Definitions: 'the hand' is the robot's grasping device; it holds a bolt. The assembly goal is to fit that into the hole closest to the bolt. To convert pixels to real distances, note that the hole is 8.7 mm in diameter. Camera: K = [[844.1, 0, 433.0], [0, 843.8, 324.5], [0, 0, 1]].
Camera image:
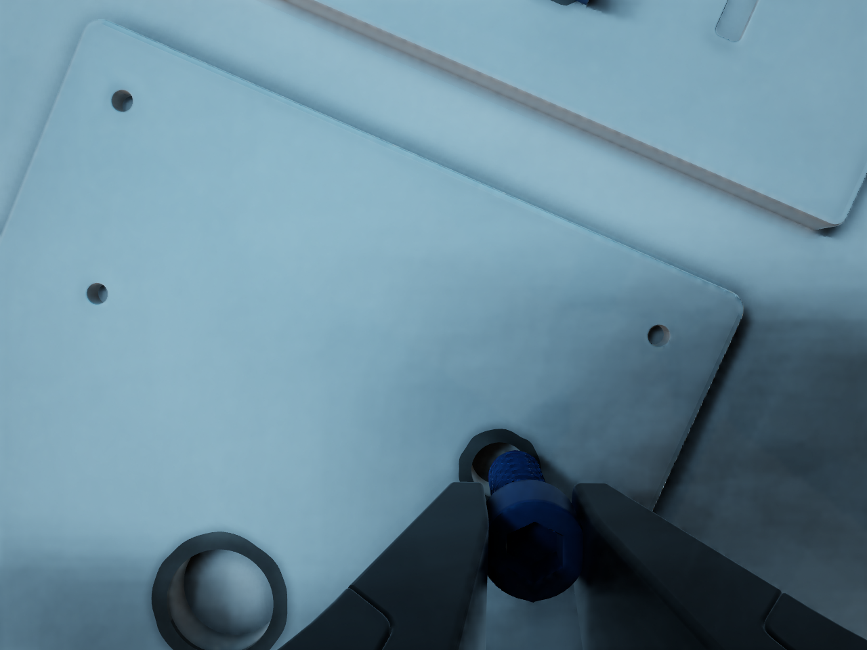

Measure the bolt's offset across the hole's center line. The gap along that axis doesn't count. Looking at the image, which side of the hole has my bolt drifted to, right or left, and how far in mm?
Right, 2.0 mm

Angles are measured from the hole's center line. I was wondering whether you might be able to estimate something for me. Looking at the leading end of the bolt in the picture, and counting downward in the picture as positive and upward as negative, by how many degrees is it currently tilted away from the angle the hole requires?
-6°

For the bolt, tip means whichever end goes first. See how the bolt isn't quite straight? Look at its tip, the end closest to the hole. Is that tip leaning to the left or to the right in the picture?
Left

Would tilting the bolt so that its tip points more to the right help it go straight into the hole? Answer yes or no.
yes
